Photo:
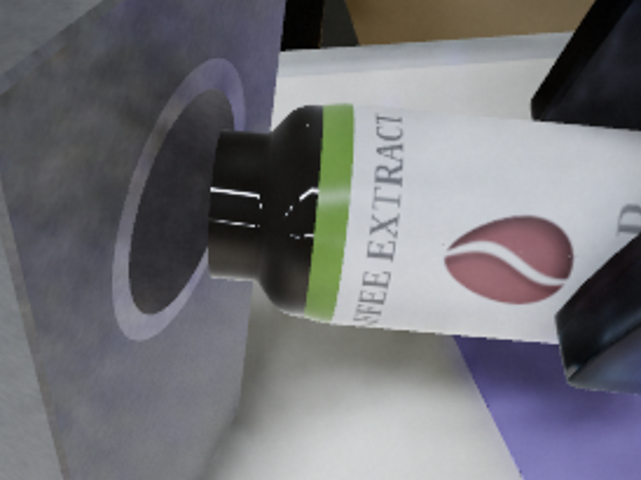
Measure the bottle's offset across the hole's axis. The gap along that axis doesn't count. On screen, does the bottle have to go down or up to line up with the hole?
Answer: Down

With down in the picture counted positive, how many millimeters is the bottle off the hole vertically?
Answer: -1 mm

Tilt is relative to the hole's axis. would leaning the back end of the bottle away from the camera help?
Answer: no

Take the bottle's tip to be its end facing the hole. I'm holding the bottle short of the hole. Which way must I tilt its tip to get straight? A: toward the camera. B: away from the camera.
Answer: B

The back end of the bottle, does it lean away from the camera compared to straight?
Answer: Yes

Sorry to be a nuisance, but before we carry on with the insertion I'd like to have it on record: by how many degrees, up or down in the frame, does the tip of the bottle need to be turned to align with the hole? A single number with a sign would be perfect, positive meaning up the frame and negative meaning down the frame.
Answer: +14°

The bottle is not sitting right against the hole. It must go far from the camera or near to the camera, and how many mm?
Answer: Far from the camera, by 2 mm.

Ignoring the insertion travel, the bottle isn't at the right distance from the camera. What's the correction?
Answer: Move it farther from the camera.

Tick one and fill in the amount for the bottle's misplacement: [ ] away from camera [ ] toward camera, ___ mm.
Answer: Toward camera, 2 mm
